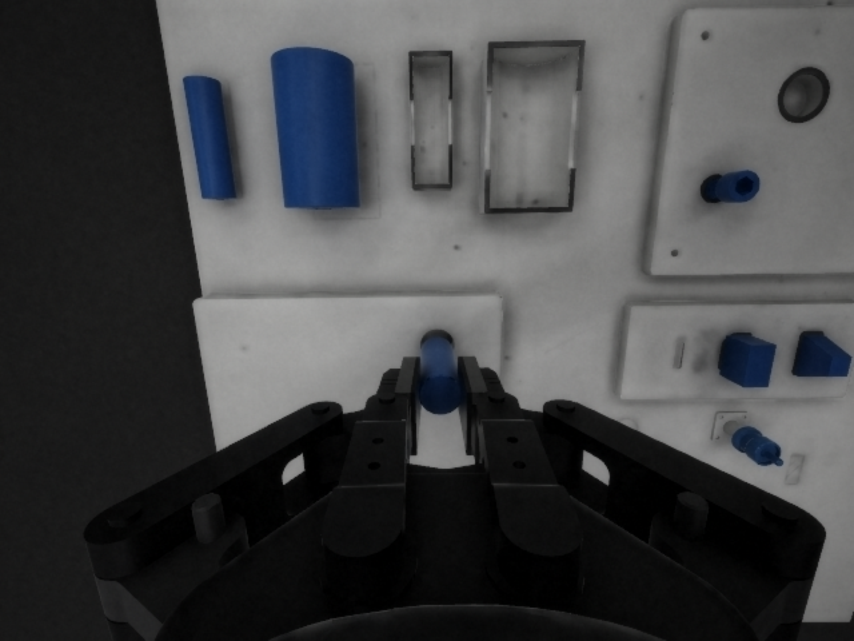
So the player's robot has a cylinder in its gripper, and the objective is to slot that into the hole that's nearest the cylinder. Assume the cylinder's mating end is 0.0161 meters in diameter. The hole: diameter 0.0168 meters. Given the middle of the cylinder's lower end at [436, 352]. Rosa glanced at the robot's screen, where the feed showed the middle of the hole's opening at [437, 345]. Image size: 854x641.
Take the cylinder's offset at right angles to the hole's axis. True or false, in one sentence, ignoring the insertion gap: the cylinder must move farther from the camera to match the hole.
False, it must not move farther from the camera.
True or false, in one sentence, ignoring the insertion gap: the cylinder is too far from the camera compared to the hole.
True, it is too far from the camera.
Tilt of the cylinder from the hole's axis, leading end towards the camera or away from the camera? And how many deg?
Away, 1°
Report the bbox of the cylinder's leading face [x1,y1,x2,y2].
[420, 336, 453, 367]
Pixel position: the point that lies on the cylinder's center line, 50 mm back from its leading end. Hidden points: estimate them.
[438, 395]
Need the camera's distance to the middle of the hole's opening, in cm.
19.9 cm
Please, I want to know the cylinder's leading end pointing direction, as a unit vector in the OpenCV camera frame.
[0.01, -0.24, 0.97]
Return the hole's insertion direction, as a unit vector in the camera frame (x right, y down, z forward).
[0.01, -0.25, 0.97]
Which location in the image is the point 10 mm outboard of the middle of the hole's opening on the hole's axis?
[437, 352]
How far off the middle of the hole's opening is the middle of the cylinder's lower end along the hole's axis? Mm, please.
3 mm
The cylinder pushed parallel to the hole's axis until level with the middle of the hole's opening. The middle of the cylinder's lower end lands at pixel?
[436, 350]
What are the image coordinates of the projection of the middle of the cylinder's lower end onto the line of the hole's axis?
[437, 347]
